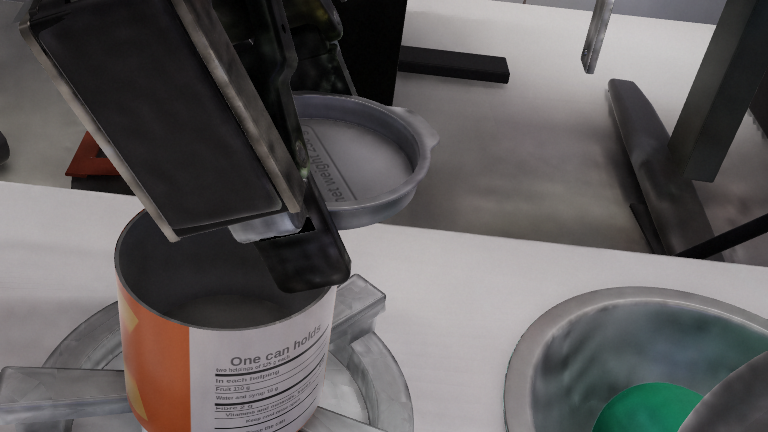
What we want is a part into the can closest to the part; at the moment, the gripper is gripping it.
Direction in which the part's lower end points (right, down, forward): [-0.10, 0.79, 0.60]
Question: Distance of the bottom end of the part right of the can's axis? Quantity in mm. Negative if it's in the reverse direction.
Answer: 25.2
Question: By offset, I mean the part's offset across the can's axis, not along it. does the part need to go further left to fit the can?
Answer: yes
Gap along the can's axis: 14.4 mm
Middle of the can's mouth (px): [230, 251]
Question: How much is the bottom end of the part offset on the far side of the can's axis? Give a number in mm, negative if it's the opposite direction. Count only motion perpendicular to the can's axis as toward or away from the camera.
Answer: 24.3
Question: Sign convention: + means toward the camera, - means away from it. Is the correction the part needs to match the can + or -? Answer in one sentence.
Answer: The correction is +.
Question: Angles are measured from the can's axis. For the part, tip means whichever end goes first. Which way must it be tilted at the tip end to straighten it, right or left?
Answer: left
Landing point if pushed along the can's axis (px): [316, 206]
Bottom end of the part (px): [320, 169]
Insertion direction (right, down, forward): [-0.13, 0.78, 0.61]
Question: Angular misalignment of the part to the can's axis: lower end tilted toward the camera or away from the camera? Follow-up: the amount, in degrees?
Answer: Toward, 1°
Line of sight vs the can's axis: 49°
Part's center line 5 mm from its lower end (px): [321, 156]
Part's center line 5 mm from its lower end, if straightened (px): [322, 156]
